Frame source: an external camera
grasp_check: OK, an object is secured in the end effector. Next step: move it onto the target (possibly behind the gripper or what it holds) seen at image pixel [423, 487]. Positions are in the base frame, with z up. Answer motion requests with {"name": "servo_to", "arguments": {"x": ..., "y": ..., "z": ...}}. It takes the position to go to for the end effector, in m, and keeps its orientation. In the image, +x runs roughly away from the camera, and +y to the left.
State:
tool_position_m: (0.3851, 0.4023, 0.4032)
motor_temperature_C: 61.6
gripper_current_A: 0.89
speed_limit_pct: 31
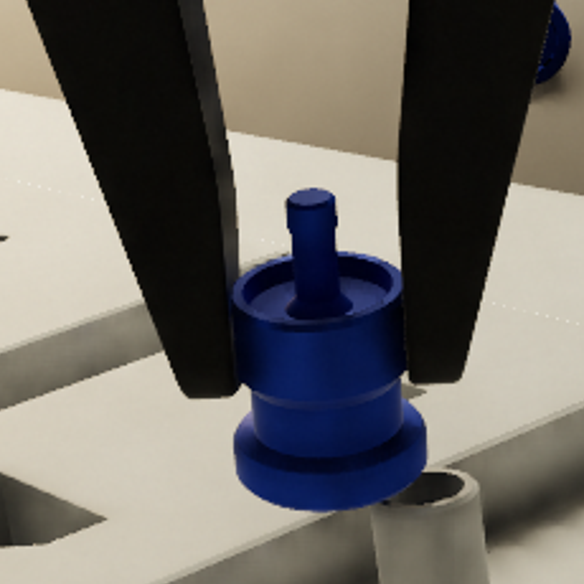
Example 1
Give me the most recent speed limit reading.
31%
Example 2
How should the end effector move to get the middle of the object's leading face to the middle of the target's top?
{"name": "servo_to", "arguments": {"x": 0.3831, "y": 0.3958, "z": 0.4011}}
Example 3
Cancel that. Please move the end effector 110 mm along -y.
{"name": "servo_to", "arguments": {"x": 0.3851, "y": 0.2923, "z": 0.4032}}
